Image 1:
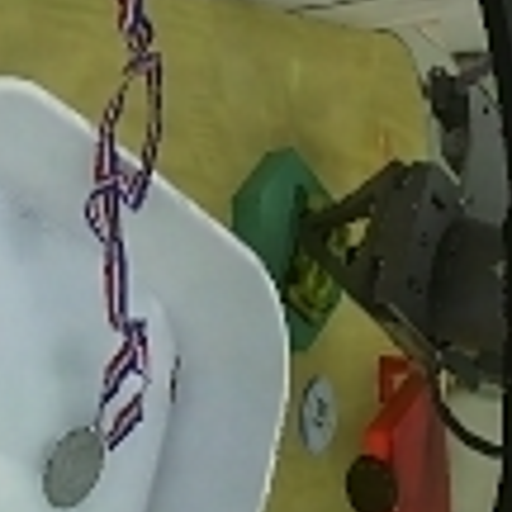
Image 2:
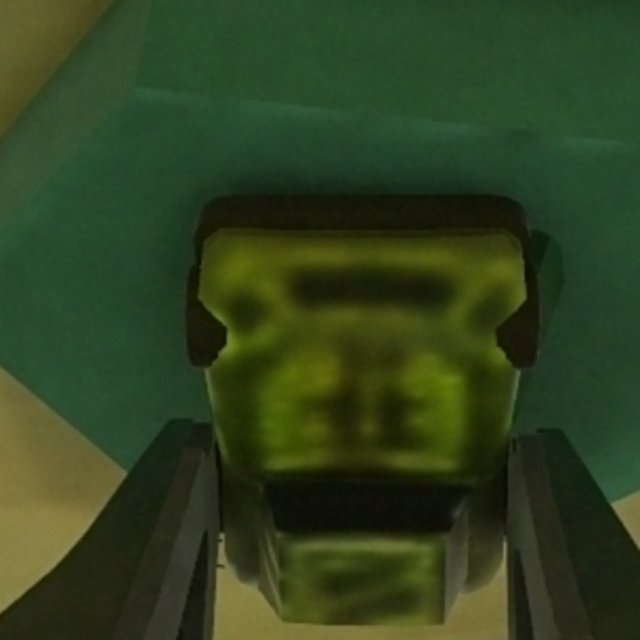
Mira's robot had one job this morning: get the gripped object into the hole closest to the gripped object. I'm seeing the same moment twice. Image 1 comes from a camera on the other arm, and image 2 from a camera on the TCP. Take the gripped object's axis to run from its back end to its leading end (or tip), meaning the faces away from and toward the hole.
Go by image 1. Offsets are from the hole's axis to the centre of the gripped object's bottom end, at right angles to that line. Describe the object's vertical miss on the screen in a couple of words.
Too far down
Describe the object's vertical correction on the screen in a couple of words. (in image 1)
Move it up
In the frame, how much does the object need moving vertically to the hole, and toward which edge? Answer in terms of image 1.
5.6 mm, toward the top edge
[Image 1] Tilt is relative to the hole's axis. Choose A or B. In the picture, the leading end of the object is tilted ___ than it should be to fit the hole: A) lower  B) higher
B
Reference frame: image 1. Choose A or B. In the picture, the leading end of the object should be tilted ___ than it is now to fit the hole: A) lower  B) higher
A
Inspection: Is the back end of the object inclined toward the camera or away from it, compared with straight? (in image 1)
The back end is inclined 7.5° toward the camera.
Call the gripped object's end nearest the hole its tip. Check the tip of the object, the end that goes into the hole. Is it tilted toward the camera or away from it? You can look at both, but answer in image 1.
Away from it
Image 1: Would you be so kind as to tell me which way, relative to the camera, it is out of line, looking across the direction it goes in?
Toward the camera
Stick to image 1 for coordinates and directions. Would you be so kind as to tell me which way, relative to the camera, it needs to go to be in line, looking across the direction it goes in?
Away from the camera
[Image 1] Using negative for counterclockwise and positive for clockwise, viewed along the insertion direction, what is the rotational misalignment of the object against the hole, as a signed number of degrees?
-5.6°
